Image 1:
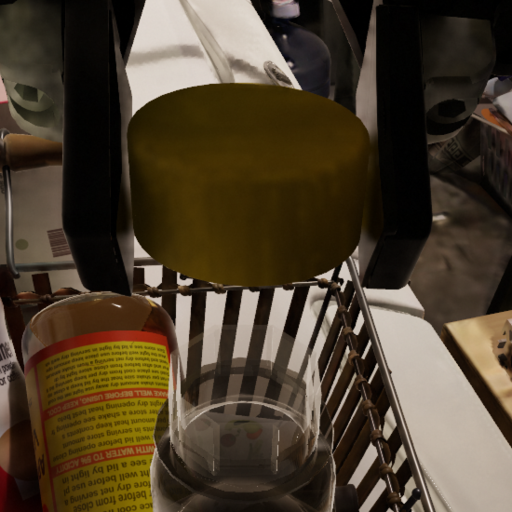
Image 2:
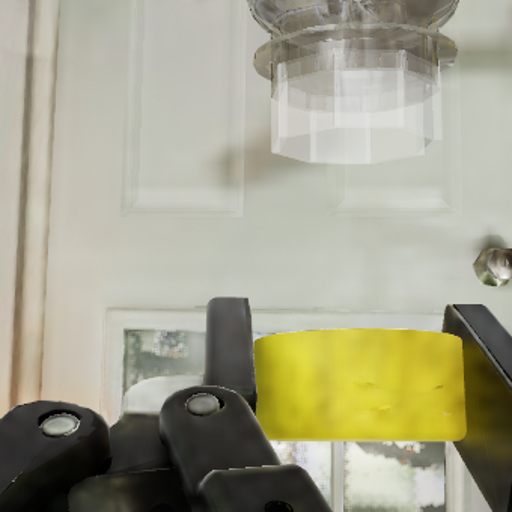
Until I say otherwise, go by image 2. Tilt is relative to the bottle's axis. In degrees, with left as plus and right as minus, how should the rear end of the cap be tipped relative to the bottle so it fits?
+2°
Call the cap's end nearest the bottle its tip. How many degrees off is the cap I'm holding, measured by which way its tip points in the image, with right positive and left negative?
-2°
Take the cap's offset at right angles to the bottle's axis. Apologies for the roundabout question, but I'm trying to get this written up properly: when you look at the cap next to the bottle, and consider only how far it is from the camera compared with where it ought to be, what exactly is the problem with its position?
It's too far from the camera
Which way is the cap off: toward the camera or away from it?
Away from the camera, 1.6 mm.
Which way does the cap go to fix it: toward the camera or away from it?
Toward the camera, 1.6 mm.
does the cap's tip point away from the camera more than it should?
yes
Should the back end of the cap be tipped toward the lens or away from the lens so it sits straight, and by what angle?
Away from the lens, 5°
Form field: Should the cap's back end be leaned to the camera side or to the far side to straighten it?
The back end should be leaned 5° to the far side.
